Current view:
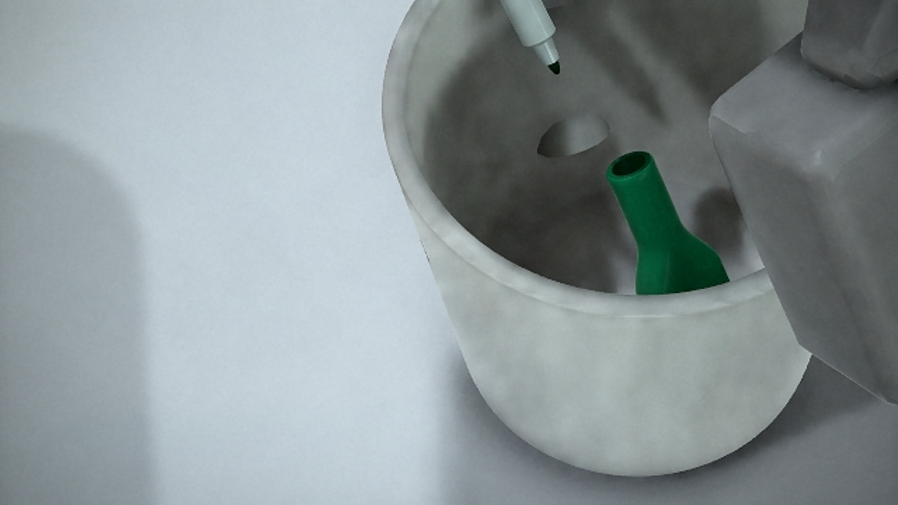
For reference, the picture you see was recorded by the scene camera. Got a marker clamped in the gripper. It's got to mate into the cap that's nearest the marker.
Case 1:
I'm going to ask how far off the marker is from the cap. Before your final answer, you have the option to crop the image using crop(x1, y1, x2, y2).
crop(380, 0, 730, 350)
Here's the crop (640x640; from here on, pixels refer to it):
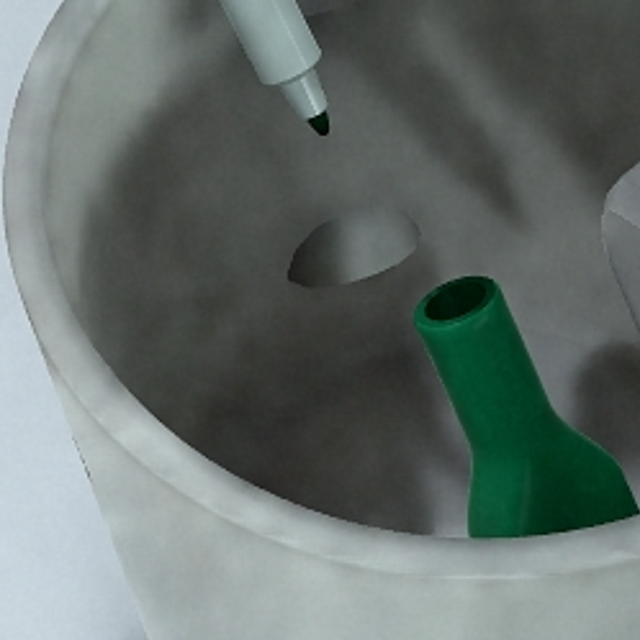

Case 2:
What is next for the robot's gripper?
Tilt the marker's tail end 3° right and 8° closer to the camera, pivoting on its leading end. Shift the marker 5.4 mm right and 4.1 mm farther from the camera. Then slide it straight in.
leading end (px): [326, 135]
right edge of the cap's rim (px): [485, 287]
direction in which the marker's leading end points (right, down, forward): [0.45, 0.82, 0.36]
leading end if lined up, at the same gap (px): [365, 99]
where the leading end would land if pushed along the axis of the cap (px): [417, 338]
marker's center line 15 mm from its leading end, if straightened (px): [273, 17]
